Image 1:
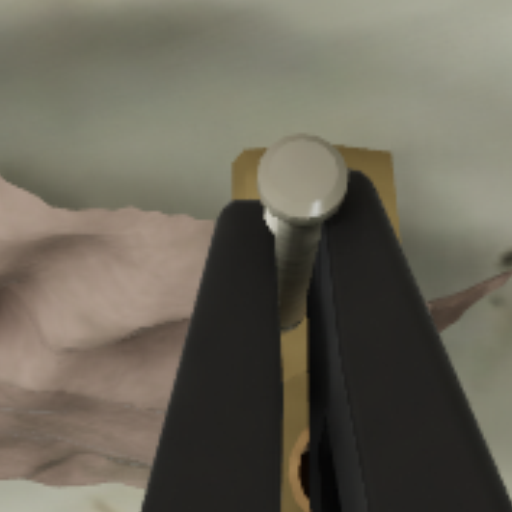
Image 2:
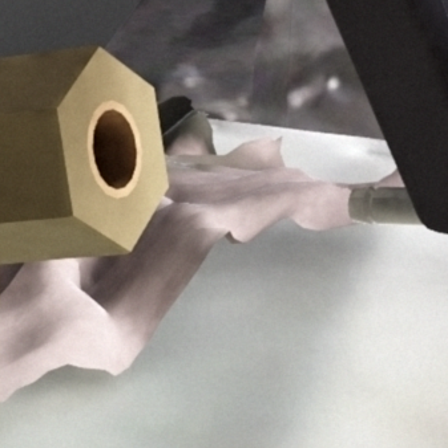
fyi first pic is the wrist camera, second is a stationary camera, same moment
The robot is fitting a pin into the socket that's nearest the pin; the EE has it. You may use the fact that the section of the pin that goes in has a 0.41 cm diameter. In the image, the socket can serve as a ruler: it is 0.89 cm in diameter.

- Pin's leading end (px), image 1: (280, 312)
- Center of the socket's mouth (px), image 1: (345, 470)
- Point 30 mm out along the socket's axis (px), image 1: (375, 440)
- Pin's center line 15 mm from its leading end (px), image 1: (290, 250)
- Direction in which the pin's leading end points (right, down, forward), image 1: [-0.07, 0.47, 0.88]
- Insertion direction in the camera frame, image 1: [-0.05, 0.38, 0.92]
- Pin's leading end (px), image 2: (354, 205)
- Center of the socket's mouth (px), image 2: (115, 149)
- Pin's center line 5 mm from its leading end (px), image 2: (396, 206)
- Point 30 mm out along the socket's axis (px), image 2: (356, 122)
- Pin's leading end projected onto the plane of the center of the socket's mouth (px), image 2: (165, 221)
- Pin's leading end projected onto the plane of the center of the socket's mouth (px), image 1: (273, 359)
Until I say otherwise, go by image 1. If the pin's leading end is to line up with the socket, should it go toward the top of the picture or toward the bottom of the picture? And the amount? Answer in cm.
1.1 cm down
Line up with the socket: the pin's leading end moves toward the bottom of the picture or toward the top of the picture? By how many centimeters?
1.1 cm down
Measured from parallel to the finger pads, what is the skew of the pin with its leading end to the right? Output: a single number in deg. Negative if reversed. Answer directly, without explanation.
0
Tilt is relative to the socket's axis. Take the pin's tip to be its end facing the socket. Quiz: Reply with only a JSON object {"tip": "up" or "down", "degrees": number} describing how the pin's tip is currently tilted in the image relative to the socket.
{"tip": "down", "degrees": 6}
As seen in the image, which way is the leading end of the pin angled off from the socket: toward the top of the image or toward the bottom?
bottom
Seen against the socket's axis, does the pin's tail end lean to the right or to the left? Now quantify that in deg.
1 degree right
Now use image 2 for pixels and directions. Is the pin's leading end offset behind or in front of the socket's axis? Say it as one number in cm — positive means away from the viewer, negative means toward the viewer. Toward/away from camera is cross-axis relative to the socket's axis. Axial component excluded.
0.9
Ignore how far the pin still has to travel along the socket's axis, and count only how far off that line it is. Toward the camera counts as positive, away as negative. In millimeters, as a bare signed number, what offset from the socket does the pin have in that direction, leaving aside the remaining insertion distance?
-9
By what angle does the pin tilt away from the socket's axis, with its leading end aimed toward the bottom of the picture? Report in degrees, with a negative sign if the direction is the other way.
-6
